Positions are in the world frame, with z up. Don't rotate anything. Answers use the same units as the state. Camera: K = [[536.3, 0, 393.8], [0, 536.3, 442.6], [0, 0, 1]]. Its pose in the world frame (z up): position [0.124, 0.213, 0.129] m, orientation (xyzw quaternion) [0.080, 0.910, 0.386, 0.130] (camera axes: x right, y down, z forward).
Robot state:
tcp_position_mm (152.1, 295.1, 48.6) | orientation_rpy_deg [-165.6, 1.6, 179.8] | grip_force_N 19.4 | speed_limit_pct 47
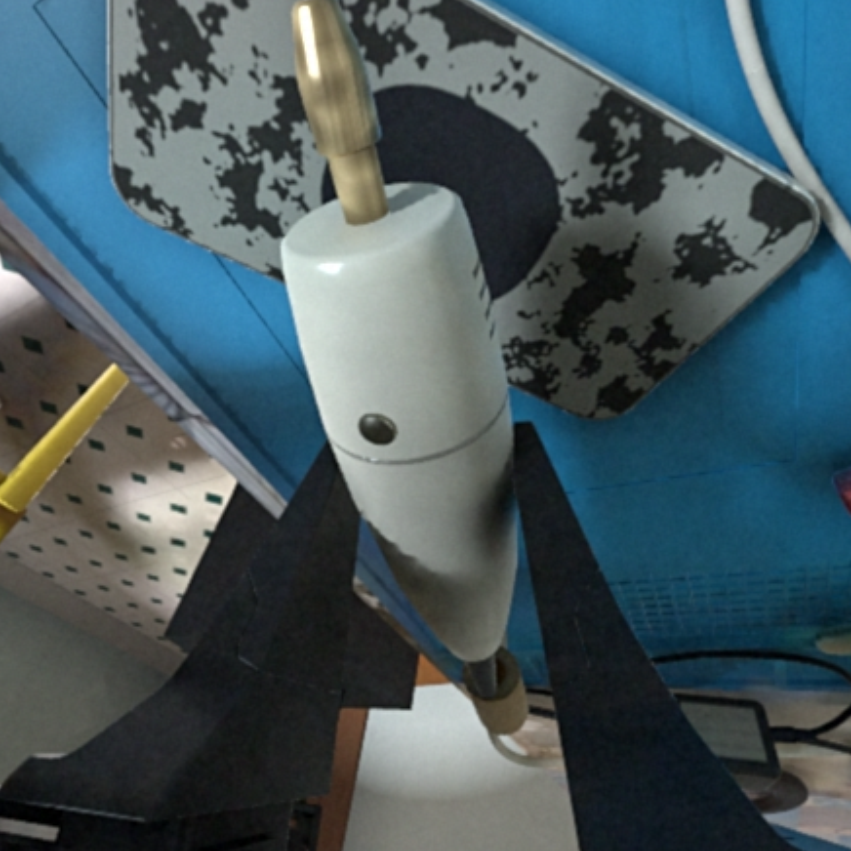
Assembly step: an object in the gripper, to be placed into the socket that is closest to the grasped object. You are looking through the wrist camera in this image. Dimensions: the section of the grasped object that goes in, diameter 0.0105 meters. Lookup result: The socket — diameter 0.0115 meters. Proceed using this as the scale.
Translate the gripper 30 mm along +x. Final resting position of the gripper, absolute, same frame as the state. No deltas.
(182.1, 295.1, 48.6)
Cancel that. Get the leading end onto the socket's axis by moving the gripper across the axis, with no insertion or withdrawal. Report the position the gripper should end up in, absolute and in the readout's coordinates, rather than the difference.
(151.6, 295.1, 41.1)
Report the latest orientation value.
[-165.6, 1.6, 179.8]
